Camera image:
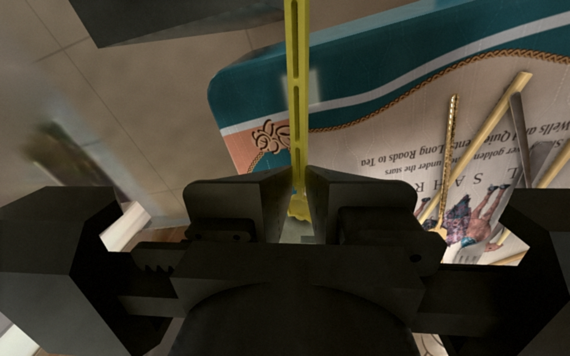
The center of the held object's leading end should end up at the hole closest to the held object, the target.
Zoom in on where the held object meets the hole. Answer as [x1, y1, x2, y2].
[210, 100, 370, 260]
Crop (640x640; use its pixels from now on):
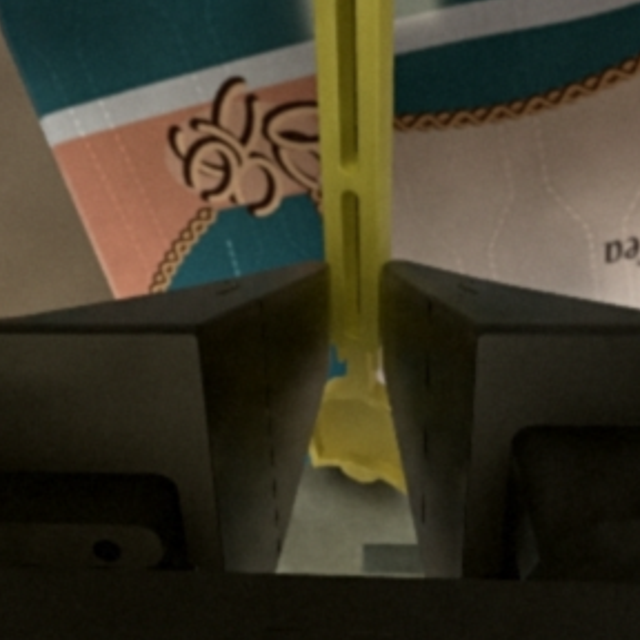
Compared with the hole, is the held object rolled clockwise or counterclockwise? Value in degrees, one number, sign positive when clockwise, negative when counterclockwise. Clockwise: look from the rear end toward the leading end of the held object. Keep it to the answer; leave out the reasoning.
18
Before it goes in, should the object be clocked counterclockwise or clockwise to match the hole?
counterclockwise
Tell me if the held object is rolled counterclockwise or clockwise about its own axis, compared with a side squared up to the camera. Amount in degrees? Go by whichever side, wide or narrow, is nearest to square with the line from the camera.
22° clockwise
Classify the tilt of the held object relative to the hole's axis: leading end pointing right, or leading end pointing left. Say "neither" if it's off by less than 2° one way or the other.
left
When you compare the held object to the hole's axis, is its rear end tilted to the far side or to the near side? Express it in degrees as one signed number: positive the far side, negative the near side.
-1
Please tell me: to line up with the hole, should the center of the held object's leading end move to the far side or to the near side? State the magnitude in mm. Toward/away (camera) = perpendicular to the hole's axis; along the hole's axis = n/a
15.2 mm to the near side
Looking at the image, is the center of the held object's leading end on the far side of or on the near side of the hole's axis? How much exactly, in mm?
15.2 mm to the far side
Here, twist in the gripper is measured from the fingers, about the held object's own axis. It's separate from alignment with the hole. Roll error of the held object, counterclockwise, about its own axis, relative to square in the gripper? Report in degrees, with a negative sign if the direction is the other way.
-20
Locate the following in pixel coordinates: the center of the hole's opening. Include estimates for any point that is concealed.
[428, 559]
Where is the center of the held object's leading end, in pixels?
[363, 473]
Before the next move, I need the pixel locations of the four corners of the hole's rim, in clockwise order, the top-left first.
[362, 543], [495, 545], [497, 575], [360, 573]
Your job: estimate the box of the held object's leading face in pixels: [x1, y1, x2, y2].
[311, 452, 415, 496]
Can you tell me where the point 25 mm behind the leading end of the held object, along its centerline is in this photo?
[361, 380]
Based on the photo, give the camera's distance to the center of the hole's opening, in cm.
16.9 cm
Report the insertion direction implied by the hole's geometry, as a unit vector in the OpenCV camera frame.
[0.13, 0.80, 0.58]
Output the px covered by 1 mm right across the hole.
5.3
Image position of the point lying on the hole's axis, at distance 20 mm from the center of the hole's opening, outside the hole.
[423, 487]
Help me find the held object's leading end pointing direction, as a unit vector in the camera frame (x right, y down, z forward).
[0.06, 0.80, 0.60]
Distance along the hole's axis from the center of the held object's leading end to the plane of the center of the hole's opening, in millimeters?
8.3 mm
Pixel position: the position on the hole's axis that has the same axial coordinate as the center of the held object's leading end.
[426, 530]
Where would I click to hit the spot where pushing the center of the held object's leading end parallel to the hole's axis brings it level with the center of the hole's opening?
[366, 501]
